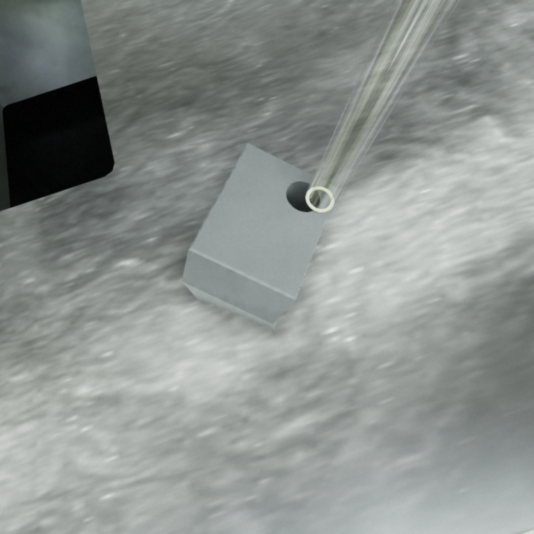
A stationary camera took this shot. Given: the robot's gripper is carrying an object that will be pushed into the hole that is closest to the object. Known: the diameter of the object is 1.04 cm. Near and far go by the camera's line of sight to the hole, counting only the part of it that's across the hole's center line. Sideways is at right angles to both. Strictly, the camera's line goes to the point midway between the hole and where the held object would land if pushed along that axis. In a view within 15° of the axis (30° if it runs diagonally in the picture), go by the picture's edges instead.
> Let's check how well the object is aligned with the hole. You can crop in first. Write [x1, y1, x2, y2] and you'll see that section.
[280, 140, 390, 250]
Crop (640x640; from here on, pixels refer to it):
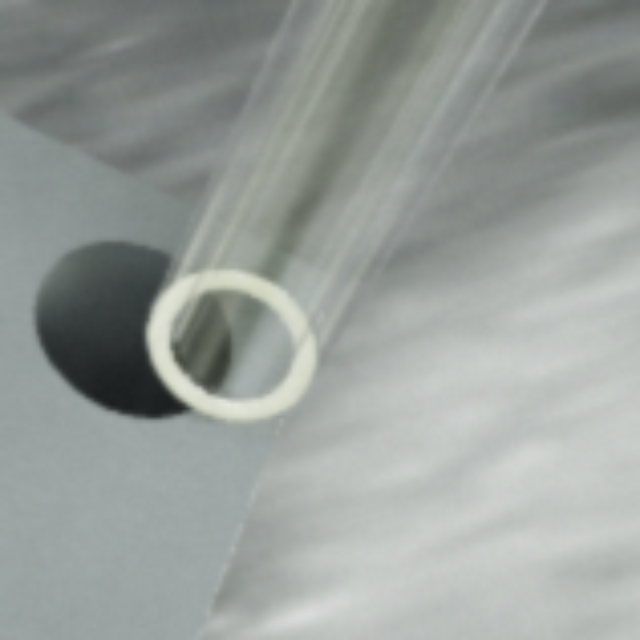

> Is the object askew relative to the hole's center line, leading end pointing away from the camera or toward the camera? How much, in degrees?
Away, 6°

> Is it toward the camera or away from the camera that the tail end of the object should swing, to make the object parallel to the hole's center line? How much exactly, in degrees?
Away, 6°

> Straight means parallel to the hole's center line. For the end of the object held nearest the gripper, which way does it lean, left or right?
left

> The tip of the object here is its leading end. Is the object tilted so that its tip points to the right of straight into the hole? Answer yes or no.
yes

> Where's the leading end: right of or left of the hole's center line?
Right
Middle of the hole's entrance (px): [133, 328]
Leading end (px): [231, 346]
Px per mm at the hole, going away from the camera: 13.6
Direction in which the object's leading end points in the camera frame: [-0.15, 0.35, 0.93]
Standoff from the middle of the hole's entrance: 1 mm
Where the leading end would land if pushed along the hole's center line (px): [226, 353]
